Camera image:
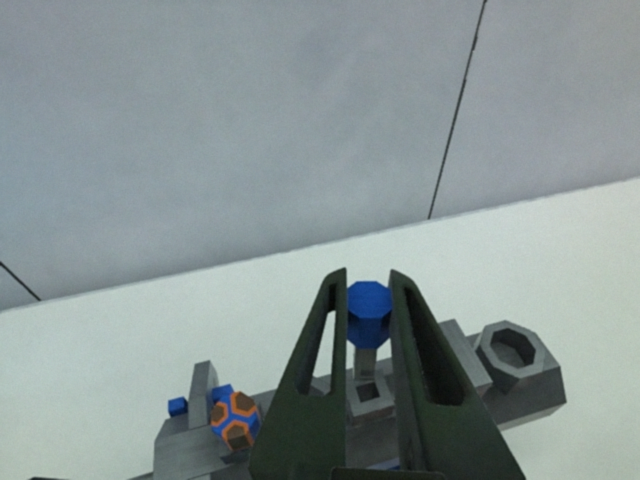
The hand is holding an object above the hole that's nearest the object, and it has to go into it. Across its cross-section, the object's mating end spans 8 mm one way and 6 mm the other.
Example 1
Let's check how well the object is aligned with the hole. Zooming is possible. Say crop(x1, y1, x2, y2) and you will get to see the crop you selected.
crop(320, 320, 420, 420)
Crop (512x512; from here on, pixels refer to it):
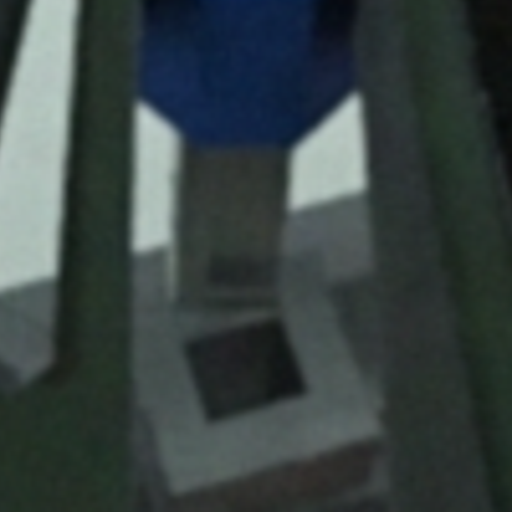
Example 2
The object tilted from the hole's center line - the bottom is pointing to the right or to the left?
Right
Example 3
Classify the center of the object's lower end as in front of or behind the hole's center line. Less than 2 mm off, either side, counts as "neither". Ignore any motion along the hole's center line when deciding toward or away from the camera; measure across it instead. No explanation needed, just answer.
neither
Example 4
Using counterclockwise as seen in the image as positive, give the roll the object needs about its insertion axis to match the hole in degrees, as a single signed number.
16.1
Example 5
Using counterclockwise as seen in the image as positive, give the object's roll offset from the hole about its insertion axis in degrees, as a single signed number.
-16.1
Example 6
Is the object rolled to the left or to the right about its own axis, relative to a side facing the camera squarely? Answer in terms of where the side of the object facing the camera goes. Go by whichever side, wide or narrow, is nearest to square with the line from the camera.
Right
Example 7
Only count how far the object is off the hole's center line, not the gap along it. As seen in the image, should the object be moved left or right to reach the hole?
Right
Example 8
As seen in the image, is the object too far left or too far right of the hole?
Too far left
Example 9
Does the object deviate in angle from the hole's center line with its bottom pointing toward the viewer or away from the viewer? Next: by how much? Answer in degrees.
9.6° toward
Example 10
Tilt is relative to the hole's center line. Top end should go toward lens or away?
toward
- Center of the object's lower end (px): (223, 276)
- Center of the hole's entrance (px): (244, 367)
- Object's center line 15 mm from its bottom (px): (230, 154)
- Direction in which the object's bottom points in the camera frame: [0.03, 0.80, 0.60]
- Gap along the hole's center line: 15.4 mm
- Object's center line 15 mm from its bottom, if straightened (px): (235, 187)
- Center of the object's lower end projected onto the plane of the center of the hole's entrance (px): (211, 355)
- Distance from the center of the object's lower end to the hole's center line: 2.8 mm
